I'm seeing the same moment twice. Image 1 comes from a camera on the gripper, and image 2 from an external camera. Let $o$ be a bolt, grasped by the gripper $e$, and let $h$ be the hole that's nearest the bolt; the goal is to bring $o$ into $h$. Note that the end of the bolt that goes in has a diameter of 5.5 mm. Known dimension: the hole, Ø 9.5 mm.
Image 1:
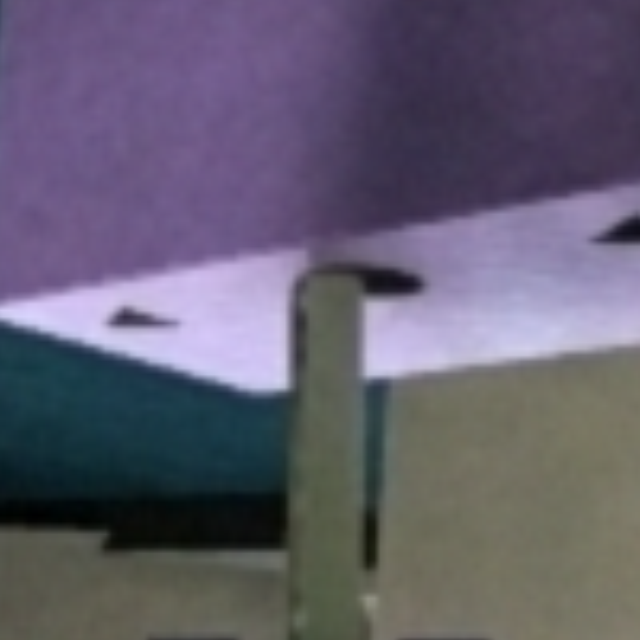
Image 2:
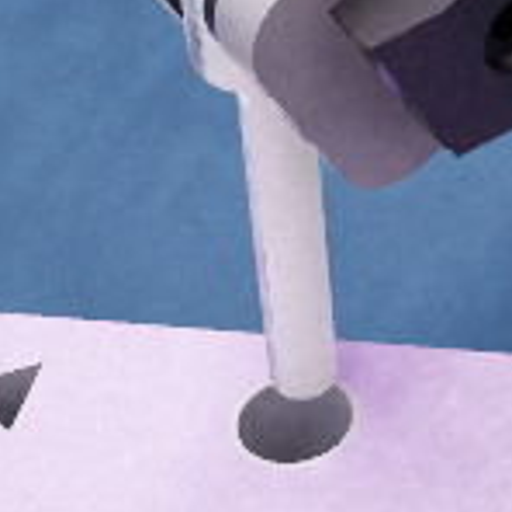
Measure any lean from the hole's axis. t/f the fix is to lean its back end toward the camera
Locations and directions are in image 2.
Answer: false

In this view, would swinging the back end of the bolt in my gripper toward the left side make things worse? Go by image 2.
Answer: No

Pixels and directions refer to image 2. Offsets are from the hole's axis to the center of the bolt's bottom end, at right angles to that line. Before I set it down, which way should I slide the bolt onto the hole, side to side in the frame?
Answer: Left

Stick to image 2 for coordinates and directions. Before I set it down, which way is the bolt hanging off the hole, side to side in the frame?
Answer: Right

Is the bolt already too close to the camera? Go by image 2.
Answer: No

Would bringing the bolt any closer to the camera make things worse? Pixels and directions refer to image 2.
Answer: No
